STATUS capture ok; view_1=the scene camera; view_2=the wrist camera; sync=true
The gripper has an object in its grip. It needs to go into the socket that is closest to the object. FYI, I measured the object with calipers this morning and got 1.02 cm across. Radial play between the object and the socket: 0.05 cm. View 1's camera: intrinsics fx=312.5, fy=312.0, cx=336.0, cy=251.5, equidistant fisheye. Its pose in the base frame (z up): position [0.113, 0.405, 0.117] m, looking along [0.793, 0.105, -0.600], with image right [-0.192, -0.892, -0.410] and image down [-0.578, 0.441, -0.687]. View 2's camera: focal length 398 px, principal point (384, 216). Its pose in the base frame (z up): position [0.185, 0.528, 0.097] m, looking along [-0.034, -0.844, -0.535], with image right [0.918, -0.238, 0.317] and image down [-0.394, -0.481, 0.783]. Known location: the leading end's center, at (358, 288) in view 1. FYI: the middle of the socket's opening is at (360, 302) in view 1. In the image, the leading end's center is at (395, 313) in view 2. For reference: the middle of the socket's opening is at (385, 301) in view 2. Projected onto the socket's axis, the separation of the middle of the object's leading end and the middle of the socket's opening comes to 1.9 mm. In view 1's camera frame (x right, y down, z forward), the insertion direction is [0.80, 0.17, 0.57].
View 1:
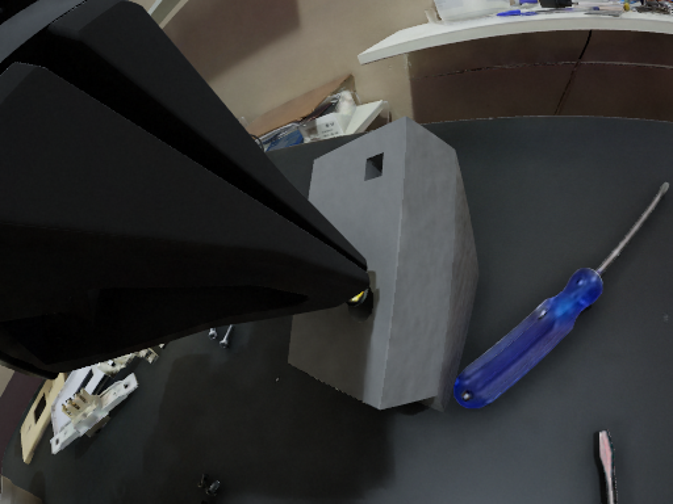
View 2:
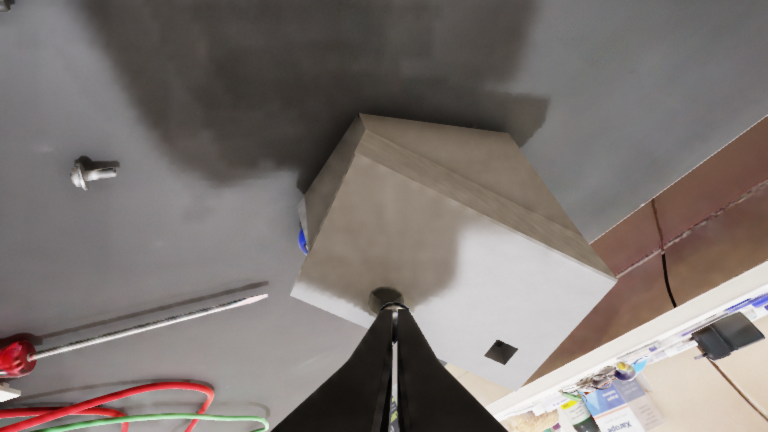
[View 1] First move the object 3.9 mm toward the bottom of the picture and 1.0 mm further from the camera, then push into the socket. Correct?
Yes. It's already straight, so go ahead.
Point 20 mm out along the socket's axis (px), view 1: (296, 295)
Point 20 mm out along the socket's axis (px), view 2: (380, 350)
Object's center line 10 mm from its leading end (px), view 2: (393, 336)
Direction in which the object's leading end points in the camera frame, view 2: [0.08, -0.40, 0.91]
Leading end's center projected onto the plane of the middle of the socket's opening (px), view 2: (395, 309)
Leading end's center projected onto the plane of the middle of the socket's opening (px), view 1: (364, 288)
